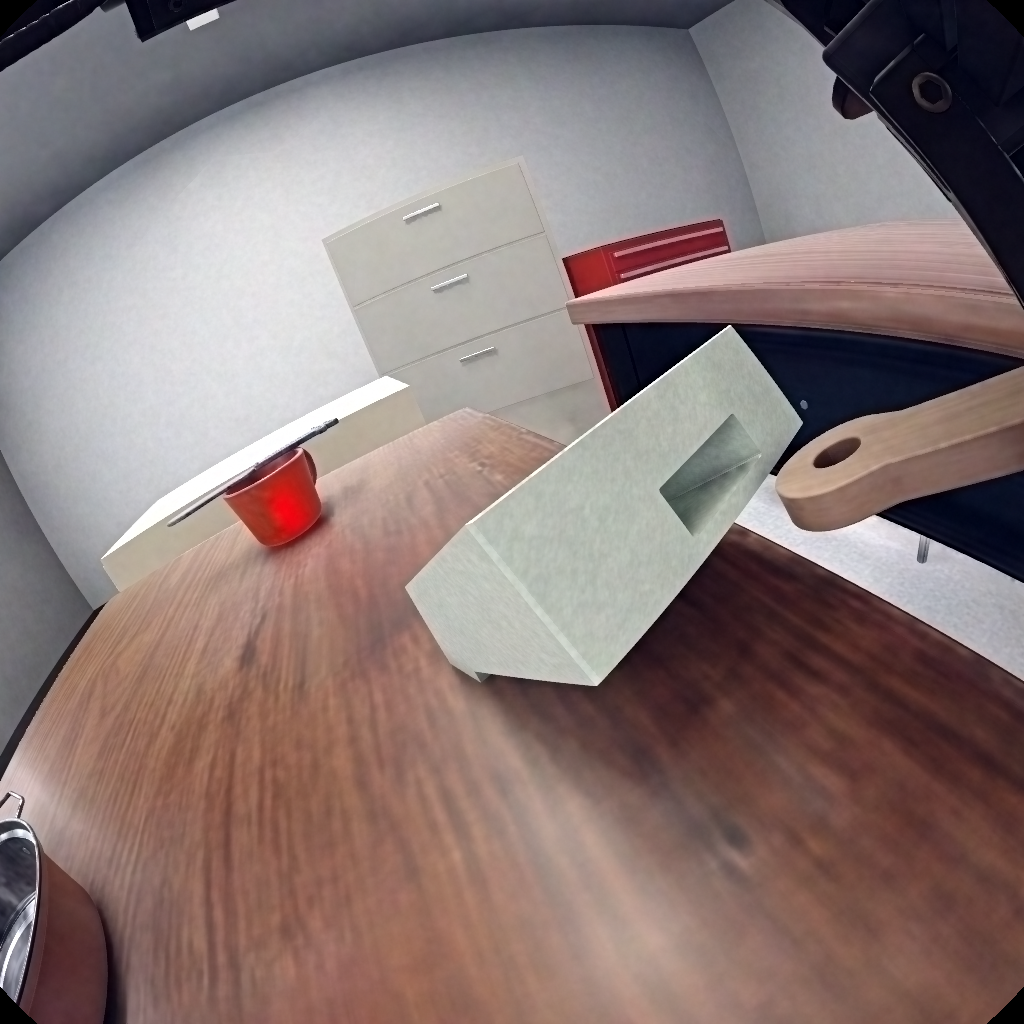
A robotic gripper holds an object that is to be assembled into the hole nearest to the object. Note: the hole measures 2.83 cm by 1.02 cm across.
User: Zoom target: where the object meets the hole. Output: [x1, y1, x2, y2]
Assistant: [484, 170, 1024, 710]
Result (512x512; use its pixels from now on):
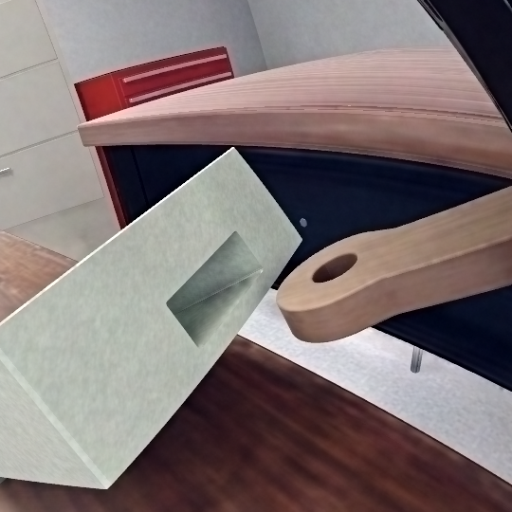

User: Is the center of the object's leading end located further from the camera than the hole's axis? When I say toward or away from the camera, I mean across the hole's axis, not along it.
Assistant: yes

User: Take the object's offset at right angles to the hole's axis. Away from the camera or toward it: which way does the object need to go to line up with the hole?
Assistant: toward

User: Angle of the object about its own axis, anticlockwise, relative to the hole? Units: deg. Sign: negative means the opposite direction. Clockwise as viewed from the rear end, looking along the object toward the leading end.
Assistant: 0

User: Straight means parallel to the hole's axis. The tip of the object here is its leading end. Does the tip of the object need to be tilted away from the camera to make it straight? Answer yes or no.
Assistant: yes

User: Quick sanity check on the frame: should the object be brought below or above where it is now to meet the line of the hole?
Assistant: Above

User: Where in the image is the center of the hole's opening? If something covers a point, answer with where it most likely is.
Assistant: (220, 284)

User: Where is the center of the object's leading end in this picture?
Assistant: (287, 299)

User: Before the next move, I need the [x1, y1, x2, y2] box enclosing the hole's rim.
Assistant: [164, 230, 263, 350]

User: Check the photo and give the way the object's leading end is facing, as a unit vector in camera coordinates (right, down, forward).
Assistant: [-0.40, 0.18, 0.90]

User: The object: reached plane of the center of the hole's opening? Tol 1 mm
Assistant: no

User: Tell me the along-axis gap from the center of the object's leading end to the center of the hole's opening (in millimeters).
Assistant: 5.6 mm

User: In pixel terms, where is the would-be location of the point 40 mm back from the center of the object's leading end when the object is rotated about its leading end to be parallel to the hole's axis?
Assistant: (471, 214)

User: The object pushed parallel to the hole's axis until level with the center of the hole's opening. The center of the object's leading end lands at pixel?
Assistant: (267, 308)
